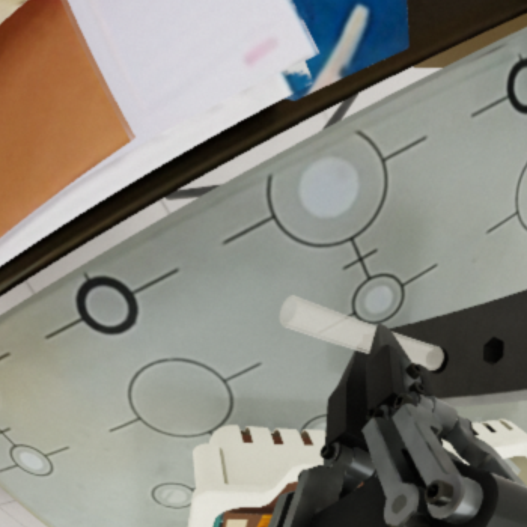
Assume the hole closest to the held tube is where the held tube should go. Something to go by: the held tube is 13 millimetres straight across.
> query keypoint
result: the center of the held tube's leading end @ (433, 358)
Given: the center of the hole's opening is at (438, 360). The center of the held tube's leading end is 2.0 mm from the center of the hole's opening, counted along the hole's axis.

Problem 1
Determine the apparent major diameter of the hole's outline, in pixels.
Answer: 27 px

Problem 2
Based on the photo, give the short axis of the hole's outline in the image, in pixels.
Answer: 18 px

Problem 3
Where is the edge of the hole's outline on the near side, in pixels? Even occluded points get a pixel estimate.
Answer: (447, 362)

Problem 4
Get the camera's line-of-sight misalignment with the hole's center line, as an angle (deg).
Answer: 48°

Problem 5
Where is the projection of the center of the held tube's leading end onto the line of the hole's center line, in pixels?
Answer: (435, 360)

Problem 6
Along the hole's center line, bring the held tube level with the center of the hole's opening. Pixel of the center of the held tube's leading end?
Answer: (436, 359)

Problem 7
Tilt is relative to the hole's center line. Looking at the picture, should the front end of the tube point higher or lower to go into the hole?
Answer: higher

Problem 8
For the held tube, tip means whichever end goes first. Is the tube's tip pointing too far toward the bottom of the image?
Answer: Yes

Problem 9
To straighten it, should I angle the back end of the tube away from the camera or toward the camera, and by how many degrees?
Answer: Away from the camera, 9 degrees

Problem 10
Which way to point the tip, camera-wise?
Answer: Toward the camera.

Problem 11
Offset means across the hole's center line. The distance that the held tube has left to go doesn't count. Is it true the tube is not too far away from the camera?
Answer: No

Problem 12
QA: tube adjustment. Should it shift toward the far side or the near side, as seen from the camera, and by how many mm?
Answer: Near side, 2 mm
